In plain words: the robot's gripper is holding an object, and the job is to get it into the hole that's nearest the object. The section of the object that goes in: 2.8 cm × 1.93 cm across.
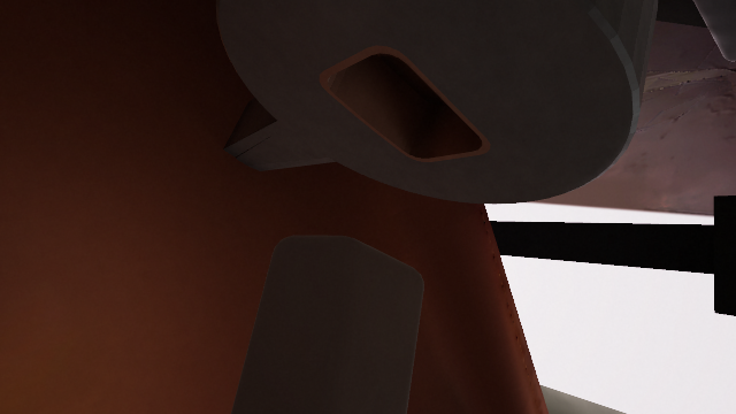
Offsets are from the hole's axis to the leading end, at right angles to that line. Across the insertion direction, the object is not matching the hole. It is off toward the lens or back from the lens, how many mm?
Back from the lens, 6 mm.
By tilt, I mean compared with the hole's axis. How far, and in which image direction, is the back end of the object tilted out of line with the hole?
10° to the right
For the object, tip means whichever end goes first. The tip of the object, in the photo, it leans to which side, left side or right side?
left
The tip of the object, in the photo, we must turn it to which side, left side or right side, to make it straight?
right
